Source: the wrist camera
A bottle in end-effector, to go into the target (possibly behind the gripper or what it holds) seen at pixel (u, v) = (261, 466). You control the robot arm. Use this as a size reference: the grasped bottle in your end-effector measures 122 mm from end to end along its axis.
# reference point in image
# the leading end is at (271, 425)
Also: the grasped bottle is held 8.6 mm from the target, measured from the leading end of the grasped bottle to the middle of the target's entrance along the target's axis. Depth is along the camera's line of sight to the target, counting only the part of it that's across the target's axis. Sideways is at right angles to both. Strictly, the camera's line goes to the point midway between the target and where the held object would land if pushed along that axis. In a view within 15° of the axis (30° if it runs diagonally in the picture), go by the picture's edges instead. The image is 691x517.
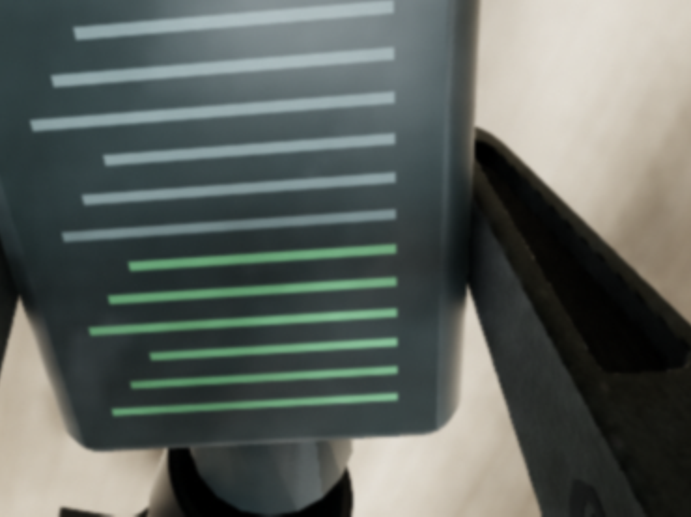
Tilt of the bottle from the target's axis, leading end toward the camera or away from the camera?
Away
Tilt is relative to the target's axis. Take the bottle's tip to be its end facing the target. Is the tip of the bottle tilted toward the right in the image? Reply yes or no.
yes
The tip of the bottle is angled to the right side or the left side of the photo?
It is angled to the right side.
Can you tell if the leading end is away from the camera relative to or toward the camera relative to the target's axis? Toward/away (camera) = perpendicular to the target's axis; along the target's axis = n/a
Away
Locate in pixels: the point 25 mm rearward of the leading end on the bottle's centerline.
(259, 333)
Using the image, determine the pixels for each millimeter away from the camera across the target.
4.7
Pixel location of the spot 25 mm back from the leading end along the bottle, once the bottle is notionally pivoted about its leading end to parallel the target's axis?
(313, 324)
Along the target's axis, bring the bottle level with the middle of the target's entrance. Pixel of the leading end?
(258, 456)
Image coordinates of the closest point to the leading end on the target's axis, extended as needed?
(275, 434)
